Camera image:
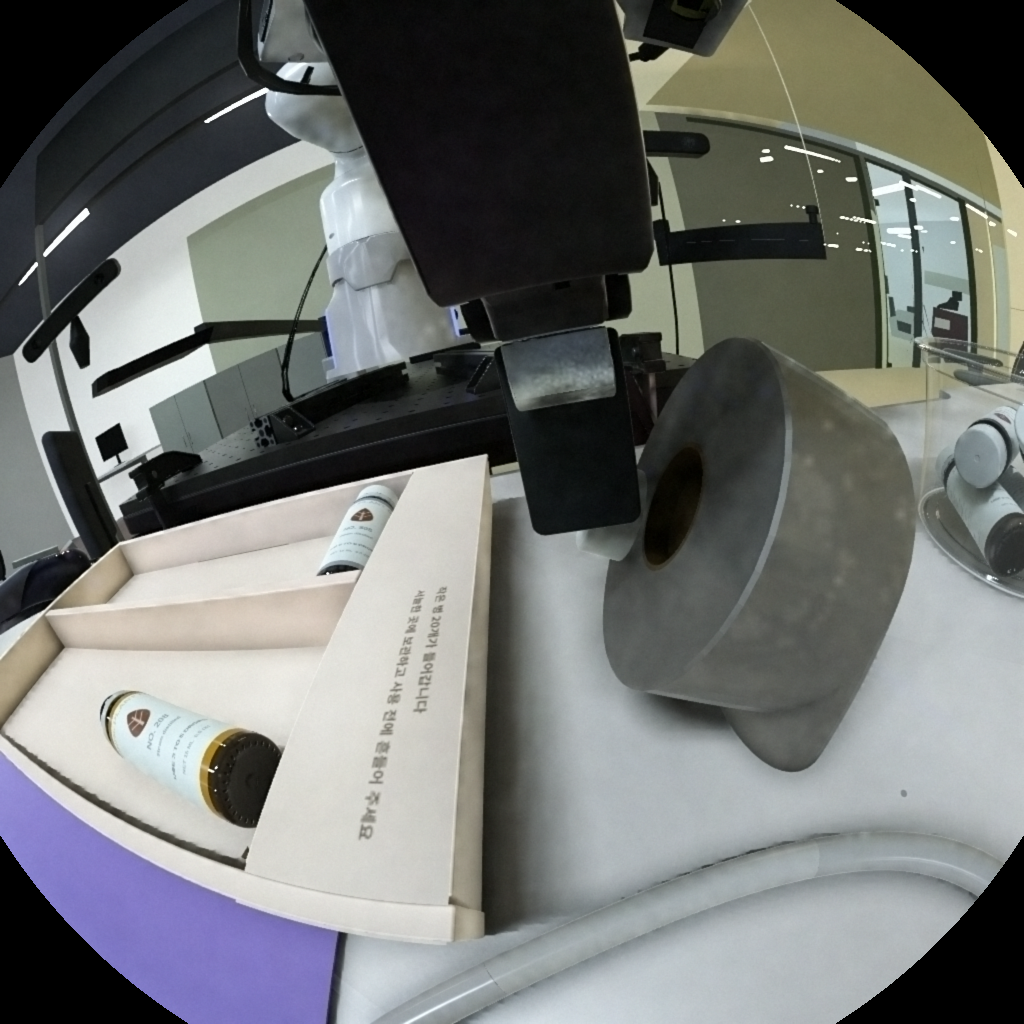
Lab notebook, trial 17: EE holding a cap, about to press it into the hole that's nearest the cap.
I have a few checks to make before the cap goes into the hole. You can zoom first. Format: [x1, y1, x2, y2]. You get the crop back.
[570, 400, 780, 610]
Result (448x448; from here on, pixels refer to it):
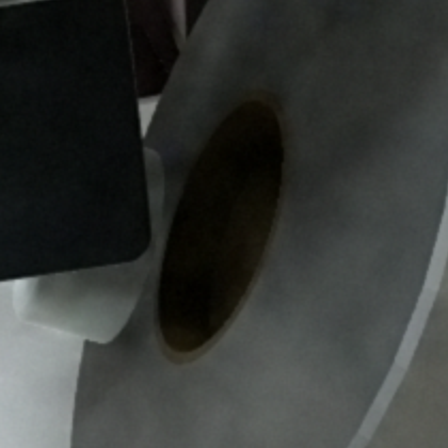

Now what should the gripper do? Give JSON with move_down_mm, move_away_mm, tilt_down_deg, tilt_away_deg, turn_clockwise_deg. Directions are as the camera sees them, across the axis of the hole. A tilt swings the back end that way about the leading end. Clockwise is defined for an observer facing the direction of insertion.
{"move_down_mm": -5.0, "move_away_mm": -15.9, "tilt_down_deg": -3, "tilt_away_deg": -1, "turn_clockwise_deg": 0}

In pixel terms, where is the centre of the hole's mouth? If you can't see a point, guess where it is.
[215, 224]

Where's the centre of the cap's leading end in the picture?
[126, 246]

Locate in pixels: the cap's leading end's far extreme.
[104, 236]

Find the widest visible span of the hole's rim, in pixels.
266

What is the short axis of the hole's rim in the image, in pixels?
95

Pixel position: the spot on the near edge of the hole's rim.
[267, 238]

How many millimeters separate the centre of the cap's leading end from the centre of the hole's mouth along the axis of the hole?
3 mm

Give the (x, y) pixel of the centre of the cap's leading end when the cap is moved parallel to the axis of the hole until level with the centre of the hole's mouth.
[150, 254]
